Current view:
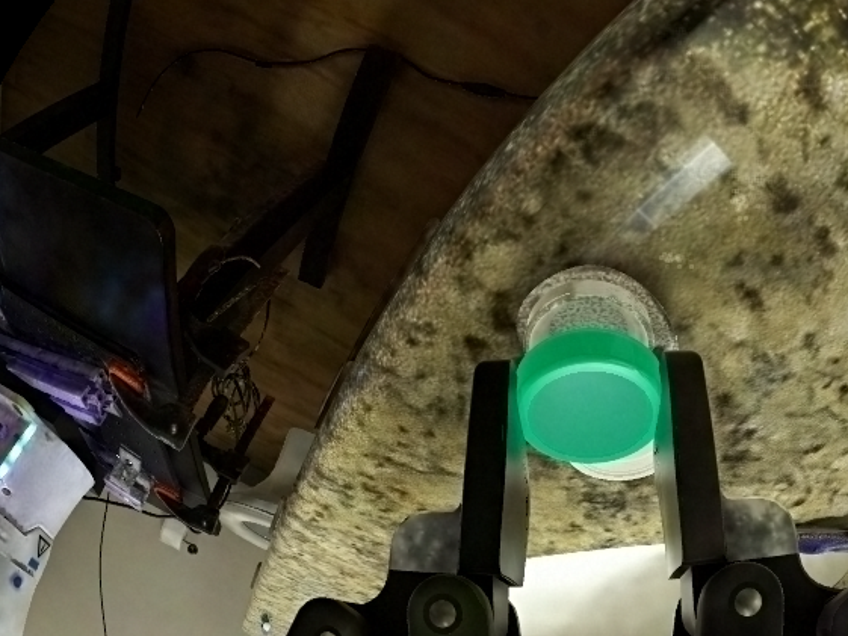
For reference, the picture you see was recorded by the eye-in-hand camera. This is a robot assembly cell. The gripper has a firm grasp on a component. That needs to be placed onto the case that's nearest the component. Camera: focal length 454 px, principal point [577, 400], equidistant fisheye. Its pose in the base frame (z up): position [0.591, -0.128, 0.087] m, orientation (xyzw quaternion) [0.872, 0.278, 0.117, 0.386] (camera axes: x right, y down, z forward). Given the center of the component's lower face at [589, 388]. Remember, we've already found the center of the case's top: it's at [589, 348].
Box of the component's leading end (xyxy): [514, 327, 664, 437]
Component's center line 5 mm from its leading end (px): [590, 405]
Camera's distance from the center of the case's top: 9.7 cm
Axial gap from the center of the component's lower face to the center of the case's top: 7.9 mm
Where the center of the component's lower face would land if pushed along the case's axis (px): [589, 362]

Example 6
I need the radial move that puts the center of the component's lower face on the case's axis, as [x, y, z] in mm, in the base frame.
[-2.5, 3.3, 0.0]

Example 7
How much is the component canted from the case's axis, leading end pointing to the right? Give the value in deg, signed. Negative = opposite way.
-1

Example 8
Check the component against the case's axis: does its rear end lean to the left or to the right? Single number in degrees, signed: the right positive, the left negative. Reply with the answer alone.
1

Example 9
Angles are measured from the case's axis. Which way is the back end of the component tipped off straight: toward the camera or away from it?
The back end is tipped toward the camera.

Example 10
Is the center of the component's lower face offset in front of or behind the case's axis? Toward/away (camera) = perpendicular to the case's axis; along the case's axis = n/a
Behind

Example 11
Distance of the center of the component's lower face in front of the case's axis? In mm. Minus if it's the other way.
-4.1

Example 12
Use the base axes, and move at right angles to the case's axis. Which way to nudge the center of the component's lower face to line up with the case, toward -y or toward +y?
+y

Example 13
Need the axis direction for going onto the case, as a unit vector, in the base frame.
[0.00, 0.00, -1.00]
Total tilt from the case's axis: 3°
